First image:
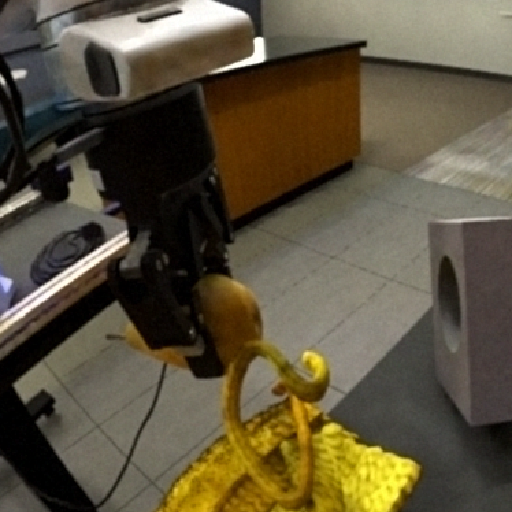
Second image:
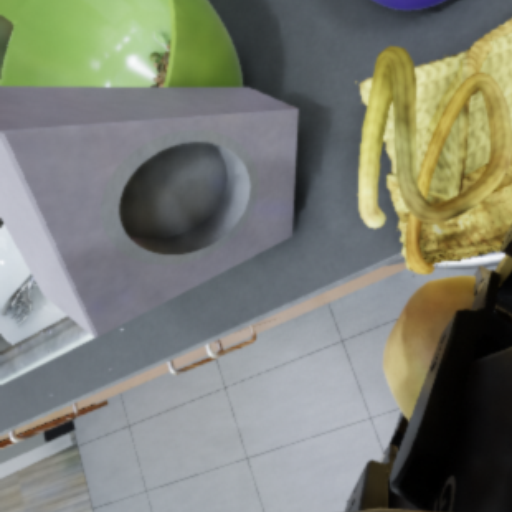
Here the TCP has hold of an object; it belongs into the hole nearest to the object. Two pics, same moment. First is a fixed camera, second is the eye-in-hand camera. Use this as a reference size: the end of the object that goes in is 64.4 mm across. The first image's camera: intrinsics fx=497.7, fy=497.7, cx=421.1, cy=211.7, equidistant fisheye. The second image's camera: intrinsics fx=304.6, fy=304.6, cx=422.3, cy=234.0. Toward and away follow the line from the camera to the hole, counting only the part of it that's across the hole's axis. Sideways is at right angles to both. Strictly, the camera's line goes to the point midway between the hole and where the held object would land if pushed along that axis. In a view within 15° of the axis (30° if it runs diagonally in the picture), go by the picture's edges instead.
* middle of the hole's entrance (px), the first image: (448, 303)
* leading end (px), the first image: (258, 319)
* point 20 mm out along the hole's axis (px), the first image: (419, 306)
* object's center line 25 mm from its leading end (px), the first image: (223, 324)
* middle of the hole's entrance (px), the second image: (196, 200)
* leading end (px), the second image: (398, 319)
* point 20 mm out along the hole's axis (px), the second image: (222, 216)
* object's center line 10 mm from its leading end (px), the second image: (417, 329)
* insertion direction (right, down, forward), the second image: [-0.87, -0.43, 0.23]
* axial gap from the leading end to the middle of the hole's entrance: 127.0 mm
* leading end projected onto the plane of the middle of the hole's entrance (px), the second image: (200, 203)
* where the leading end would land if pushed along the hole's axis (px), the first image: (448, 306)
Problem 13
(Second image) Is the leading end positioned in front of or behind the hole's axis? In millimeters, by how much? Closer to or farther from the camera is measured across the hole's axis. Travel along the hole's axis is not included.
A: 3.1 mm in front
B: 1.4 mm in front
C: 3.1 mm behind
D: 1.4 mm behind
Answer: C
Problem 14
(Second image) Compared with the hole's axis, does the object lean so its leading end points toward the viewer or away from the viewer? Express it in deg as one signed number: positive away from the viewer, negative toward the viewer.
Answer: -8
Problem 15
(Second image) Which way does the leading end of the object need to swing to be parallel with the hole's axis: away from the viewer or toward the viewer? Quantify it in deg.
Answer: 8° away
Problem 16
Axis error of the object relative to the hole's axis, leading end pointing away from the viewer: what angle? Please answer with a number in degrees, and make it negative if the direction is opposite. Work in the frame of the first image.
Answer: -6
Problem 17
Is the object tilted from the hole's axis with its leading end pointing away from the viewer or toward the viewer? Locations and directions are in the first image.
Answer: toward
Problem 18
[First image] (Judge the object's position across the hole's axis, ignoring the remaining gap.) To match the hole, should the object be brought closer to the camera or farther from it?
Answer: Closer
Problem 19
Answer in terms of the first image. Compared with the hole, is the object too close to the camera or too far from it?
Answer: Too far
